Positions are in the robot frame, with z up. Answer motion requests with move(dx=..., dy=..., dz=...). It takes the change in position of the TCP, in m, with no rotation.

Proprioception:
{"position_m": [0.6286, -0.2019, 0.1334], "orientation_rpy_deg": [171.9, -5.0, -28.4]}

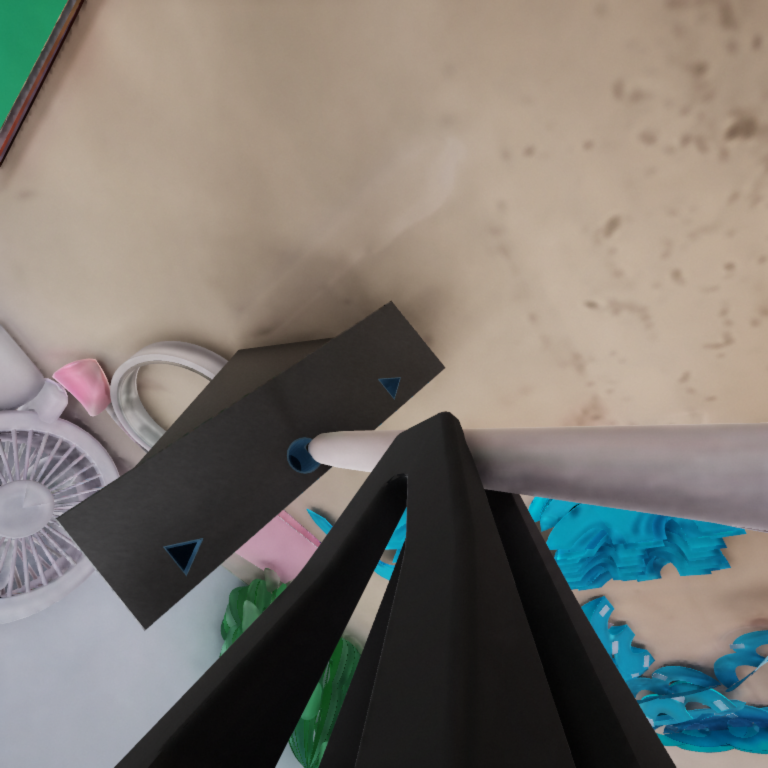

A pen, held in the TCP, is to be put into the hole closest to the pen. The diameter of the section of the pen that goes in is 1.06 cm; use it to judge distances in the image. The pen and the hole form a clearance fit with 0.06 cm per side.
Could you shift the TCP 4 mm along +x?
move(dx=0.0040, dy=0.0000, dz=0.0000)
